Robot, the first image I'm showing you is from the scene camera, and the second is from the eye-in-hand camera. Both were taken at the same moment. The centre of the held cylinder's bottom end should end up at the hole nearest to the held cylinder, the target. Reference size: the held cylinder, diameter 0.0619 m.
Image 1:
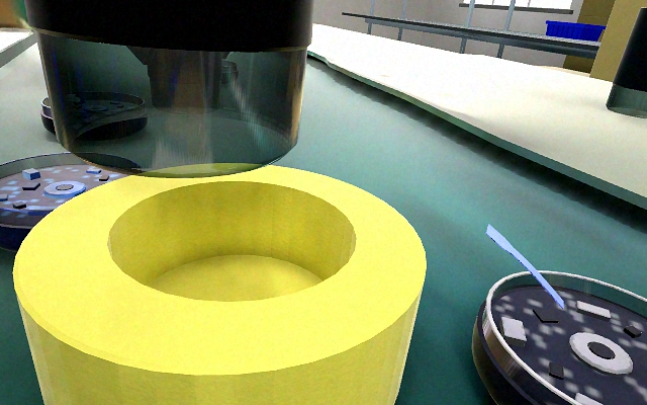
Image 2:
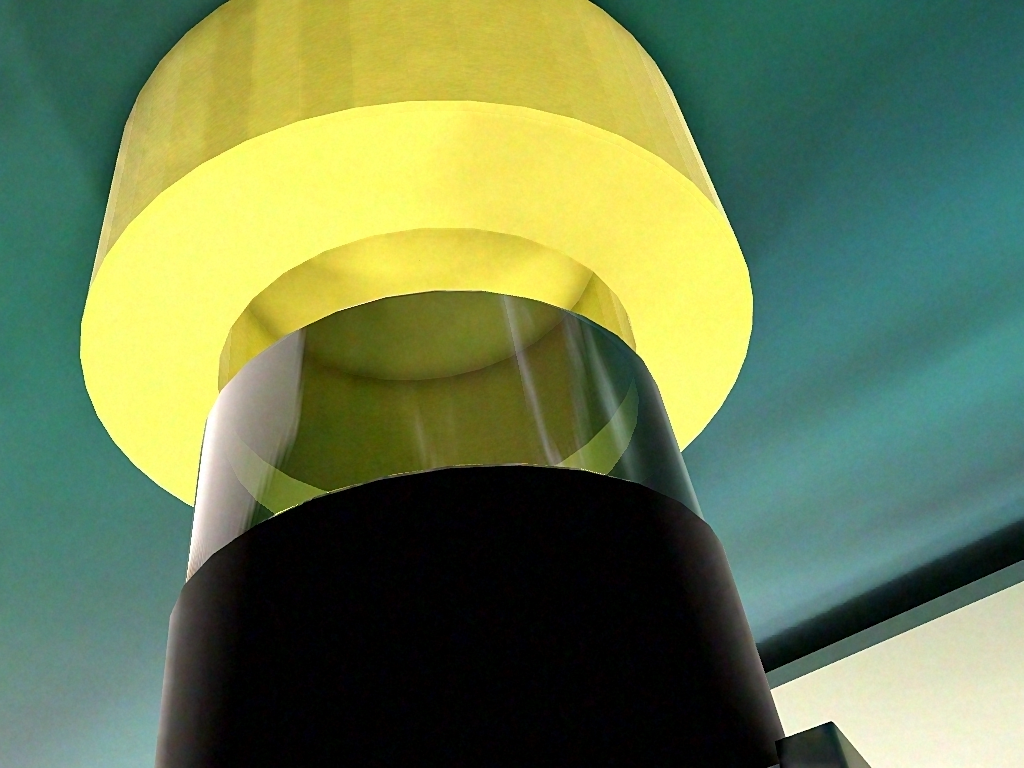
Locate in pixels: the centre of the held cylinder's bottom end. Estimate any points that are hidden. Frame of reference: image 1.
(187, 140)
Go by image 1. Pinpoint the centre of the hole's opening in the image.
(238, 226)
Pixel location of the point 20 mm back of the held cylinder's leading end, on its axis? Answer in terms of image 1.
(184, 61)
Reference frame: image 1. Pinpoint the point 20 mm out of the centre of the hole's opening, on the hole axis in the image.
(239, 158)
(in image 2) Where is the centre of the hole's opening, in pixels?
(433, 387)
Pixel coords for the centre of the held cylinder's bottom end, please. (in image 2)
(437, 439)
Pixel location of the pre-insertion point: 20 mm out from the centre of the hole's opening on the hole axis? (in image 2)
(444, 491)
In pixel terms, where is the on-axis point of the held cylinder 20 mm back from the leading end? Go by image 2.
(452, 573)
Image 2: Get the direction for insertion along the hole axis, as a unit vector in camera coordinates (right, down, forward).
[-0.14, -0.76, 0.64]
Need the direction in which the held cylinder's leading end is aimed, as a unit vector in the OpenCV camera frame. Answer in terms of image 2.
[-0.14, -0.75, 0.64]
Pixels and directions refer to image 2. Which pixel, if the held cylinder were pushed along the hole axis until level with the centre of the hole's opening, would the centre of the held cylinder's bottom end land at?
(424, 320)
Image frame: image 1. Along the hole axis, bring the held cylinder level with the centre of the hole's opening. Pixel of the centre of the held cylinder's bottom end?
(191, 214)
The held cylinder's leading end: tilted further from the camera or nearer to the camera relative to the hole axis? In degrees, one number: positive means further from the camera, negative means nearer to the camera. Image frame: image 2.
0
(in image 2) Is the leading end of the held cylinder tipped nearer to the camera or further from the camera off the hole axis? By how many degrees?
0°
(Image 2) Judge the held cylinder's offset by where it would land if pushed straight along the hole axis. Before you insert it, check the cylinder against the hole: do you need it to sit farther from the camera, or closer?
Farther
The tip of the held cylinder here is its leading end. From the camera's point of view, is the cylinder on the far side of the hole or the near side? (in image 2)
The near side
